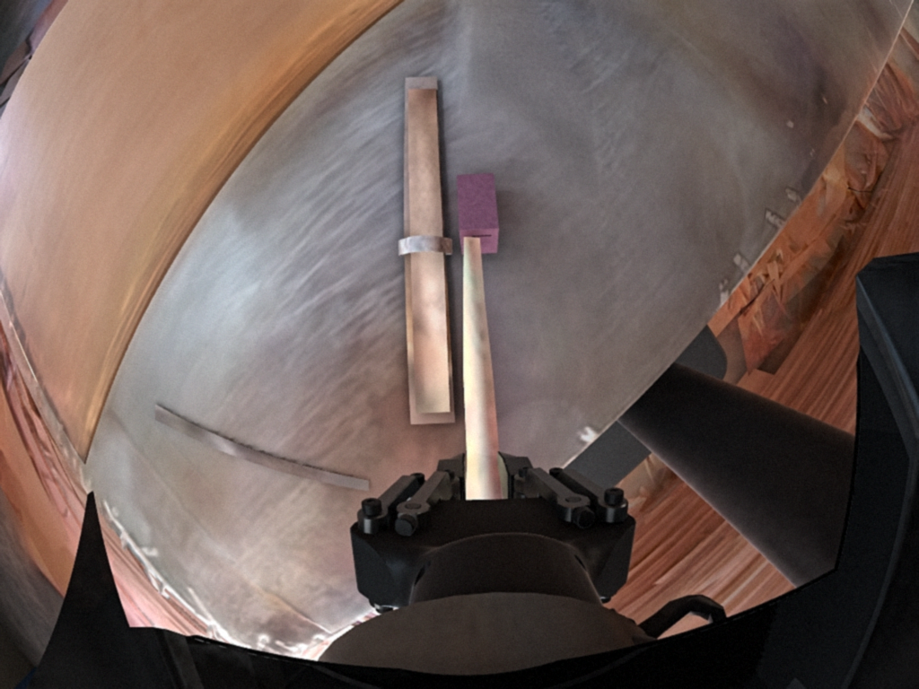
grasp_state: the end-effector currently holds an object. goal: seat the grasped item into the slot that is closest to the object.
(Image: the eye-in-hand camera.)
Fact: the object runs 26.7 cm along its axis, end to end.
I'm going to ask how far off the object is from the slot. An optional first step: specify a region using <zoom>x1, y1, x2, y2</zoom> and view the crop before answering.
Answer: <zoom>430, 220, 530, 320</zoom>
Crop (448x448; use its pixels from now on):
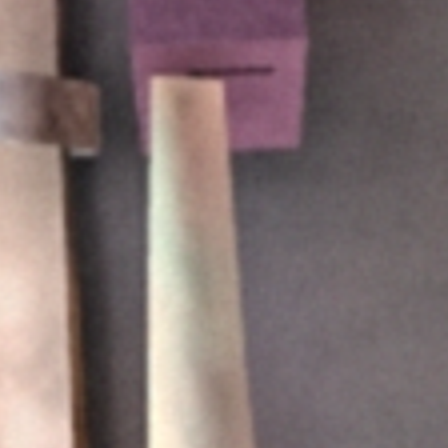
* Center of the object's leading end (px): (186, 78)
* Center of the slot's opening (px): (230, 71)
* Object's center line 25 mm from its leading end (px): (193, 201)
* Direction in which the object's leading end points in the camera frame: [-0.02, -0.92, 0.39]
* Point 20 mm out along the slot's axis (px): (237, 178)
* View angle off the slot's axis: 61.3 degrees
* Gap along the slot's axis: 1.1 mm
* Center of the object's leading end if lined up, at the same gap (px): (230, 77)
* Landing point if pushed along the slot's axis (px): (186, 72)
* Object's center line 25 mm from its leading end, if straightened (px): (194, 213)
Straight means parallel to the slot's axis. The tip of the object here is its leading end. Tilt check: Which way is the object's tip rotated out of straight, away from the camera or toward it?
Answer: The tip is rotated 9.3° away from the camera.
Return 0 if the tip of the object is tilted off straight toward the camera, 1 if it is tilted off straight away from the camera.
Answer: 1
